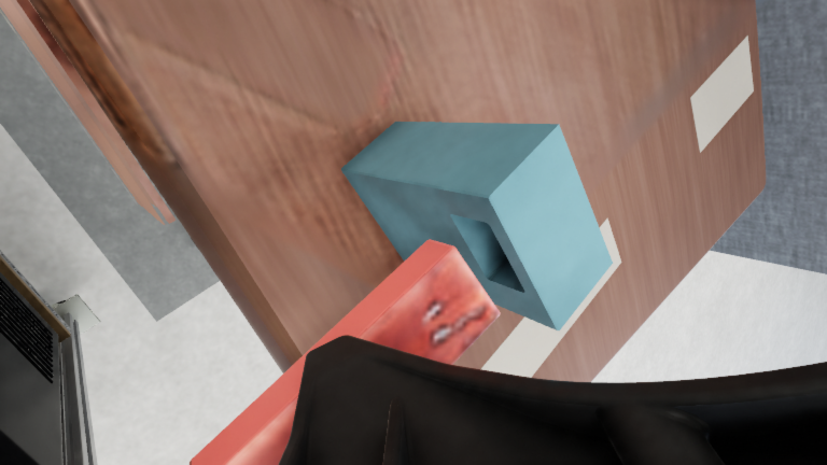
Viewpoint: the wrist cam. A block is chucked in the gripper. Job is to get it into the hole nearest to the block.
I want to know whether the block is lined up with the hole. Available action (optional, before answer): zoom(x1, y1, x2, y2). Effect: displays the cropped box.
zoom(360, 170, 550, 360)
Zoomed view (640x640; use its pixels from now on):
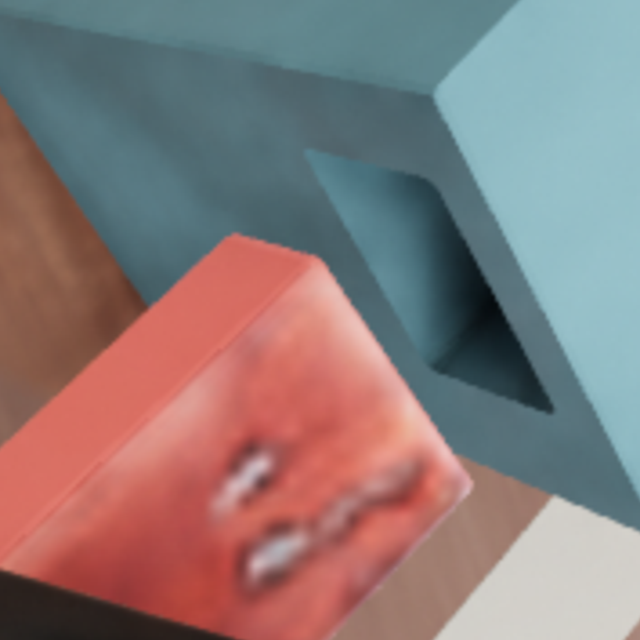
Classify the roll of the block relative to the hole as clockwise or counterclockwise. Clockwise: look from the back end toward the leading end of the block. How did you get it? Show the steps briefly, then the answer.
Across its leading end, its midline runs from (276, 237) to (432, 464)
Matched to the hole, that would run from (288, 242) to (419, 457)
So it's rolled about 8° counterclockwise
Final answer: counterclockwise
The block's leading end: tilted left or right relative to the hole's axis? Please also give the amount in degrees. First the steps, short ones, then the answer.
Leading end at (357, 354)
20 mm back along its center line: (195, 515)
If it were straight, that would be at (205, 521)
The difference has a component of 11.5 px left
At about 12.05 px/mm, that's 11.5 / 12.05 = 1.0 mm
Its back end leans asin(1.0 / 20) = 3° that way, so its leading end points right
Final answer: 3° right
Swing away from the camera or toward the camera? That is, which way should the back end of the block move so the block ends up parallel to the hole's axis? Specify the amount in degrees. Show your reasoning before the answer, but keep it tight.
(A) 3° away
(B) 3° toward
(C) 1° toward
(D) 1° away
Leading end at (357, 354)
20 mm back along its center line: (195, 515)
If it were straight, that would be at (205, 521)
The difference has a component of 2.8 px away from the camera
At about 2.58 px/mm, that's 2.8 / 2.58 = 1.1 mm
Its back end leans asin(1.1 / 20) = 3° that way, so its leading end points toward the camera
Final answer: B
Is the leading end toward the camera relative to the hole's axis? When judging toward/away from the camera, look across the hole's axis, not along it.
no
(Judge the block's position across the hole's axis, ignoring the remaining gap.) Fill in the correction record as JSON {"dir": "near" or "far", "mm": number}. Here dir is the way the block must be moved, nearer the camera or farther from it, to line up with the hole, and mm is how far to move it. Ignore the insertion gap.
{"dir": "near", "mm": 1.9}
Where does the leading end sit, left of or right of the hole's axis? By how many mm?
0.5 mm left
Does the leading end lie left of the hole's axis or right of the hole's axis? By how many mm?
0.5 mm left
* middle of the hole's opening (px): (430, 283)
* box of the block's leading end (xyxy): [231, 225, 485, 487]
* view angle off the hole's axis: 67°
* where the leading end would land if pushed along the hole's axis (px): (420, 285)
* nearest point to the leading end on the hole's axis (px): (366, 353)
